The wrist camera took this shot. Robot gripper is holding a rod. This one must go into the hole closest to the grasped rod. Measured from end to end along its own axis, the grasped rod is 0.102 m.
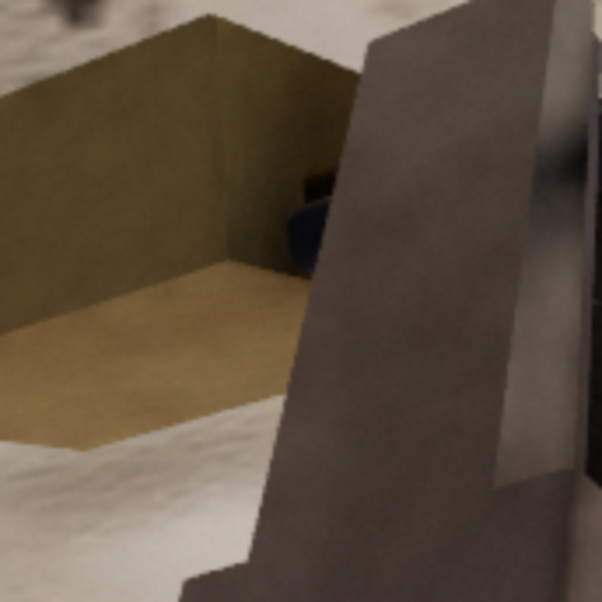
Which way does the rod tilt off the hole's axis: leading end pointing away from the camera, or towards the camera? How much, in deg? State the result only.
0°
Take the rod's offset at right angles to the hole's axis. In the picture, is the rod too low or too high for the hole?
It's too low in the picture.
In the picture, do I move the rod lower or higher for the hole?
Move it higher in the picture.
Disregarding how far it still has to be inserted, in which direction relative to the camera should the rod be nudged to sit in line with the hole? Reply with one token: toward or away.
away
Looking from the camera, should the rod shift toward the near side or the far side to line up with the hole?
Far side
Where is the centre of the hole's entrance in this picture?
[329, 202]
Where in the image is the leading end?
[309, 242]
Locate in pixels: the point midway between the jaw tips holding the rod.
[532, 92]
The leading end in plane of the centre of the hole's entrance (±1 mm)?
yes
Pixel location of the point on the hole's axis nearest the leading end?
[337, 199]
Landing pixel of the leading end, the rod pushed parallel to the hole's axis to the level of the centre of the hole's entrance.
[301, 244]
